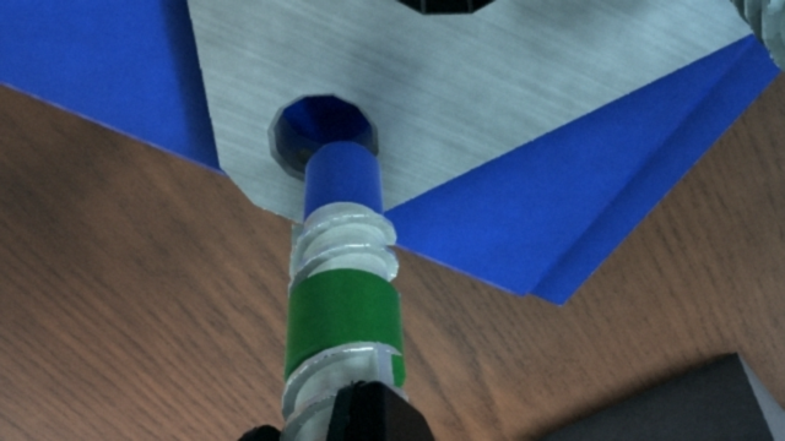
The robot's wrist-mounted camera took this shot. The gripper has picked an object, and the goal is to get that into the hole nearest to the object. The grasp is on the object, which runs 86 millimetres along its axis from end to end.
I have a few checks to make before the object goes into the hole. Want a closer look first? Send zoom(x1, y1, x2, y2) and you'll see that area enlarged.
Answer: zoom(170, 60, 520, 410)
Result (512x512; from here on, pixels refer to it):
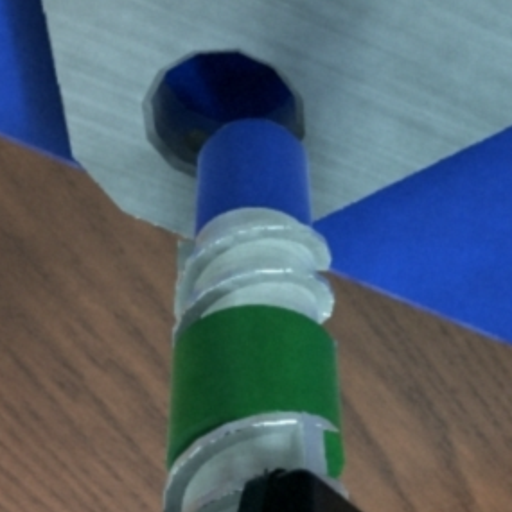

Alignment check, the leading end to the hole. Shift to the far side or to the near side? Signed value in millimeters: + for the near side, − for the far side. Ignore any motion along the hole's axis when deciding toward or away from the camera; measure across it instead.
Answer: 3.1

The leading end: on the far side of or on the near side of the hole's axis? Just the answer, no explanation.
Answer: Far side

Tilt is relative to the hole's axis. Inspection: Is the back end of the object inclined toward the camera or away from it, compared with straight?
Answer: The back end is inclined 5° away from the camera.

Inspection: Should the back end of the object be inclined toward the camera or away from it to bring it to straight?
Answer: The back end should be inclined 5° toward the camera.

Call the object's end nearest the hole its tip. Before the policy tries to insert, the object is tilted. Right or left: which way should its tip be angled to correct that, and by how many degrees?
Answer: Right, 4 degrees

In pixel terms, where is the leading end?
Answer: (253, 151)

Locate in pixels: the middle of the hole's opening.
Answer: (224, 119)

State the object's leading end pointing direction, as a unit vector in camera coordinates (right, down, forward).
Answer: [-0.05, -0.70, 0.72]

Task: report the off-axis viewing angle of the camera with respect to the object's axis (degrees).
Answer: 40 degrees

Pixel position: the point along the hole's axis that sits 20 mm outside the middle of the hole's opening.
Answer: (213, 203)

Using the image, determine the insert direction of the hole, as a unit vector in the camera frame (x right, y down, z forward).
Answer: [0.01, -0.63, 0.78]

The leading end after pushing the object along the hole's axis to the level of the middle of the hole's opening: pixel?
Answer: (254, 140)
